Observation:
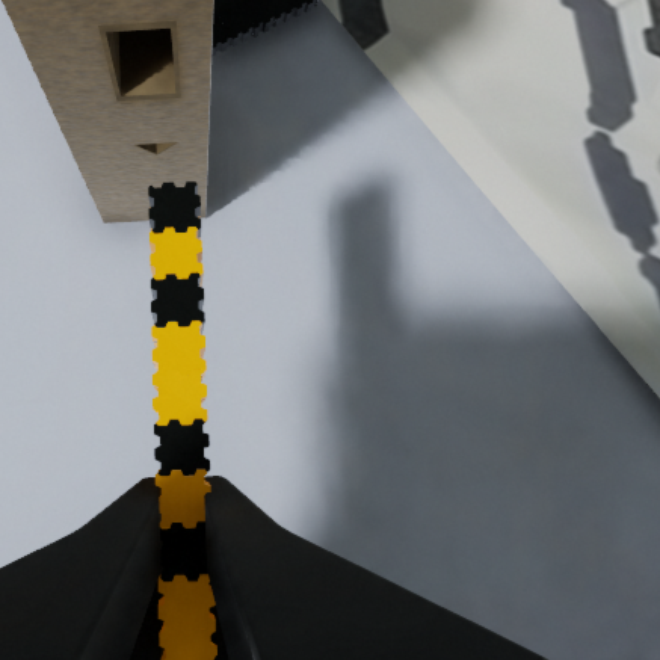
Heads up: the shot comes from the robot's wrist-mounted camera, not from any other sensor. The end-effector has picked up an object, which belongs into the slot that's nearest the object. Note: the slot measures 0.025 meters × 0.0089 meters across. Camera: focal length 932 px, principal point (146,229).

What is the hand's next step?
Move the object 3.6 mm left and 4.6 mm towards the camera. Then slide it straight in.
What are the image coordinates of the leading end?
(173,202)
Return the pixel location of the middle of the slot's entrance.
(143,65)
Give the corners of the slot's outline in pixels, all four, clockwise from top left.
(105,32), (171,28), (175,93), (120,96)
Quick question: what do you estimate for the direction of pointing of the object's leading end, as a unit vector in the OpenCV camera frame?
[-0.02, -0.98, 0.22]
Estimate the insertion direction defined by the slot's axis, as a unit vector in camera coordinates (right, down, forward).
[-0.04, -0.98, 0.21]
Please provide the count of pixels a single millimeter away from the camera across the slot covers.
2.6
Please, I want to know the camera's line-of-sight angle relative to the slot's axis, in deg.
67.8
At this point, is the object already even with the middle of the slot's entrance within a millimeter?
No
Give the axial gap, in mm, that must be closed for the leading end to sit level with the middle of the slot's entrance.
19.9 mm
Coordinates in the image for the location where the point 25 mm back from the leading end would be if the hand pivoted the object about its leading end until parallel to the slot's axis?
(181,371)
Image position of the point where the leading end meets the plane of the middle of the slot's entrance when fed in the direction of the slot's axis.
(167,75)
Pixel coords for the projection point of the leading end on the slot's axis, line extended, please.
(148,195)
